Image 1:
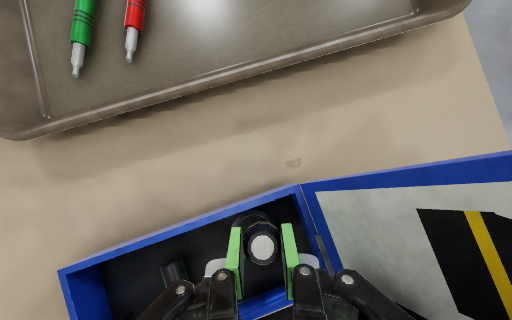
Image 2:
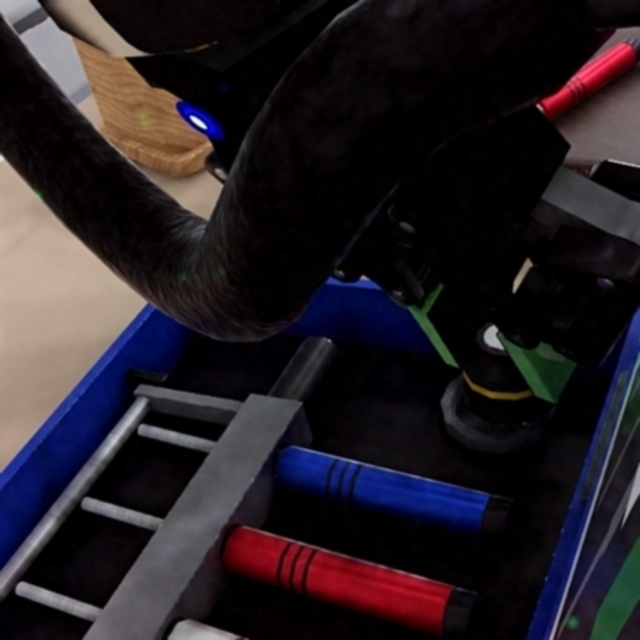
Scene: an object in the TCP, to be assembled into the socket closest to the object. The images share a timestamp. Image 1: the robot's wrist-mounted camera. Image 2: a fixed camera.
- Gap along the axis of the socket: 5.4 mm
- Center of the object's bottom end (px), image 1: (262,240)
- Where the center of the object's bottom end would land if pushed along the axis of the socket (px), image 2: (511,410)
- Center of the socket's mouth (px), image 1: (254,235)
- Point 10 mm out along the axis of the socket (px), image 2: (496,377)
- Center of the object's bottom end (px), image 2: (510,398)
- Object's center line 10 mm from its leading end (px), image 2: (509,374)
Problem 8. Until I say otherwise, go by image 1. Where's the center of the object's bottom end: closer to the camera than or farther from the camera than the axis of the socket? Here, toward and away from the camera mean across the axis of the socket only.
Farther
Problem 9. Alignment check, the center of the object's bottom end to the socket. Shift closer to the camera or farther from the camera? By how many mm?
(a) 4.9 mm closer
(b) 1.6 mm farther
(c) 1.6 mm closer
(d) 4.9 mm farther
c
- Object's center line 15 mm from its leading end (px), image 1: (262,244)
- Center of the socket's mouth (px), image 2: (499,399)
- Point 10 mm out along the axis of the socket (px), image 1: (253,238)
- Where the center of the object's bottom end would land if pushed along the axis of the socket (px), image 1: (262,237)
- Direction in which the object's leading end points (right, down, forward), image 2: [0.13, 0.83, 0.55]
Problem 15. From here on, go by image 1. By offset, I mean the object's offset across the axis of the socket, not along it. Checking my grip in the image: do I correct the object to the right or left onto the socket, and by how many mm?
Left, 6.8 mm
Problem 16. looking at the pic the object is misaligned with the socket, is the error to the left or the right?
to the right
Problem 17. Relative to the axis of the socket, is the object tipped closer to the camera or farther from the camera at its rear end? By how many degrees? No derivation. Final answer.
6° closer
